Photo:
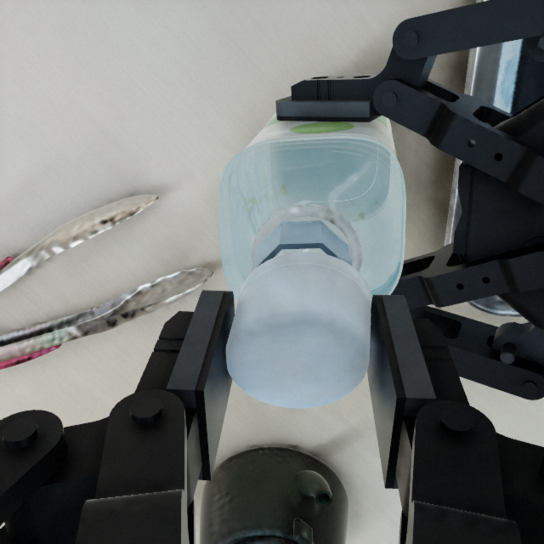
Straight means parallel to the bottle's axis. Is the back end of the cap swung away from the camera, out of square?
Yes
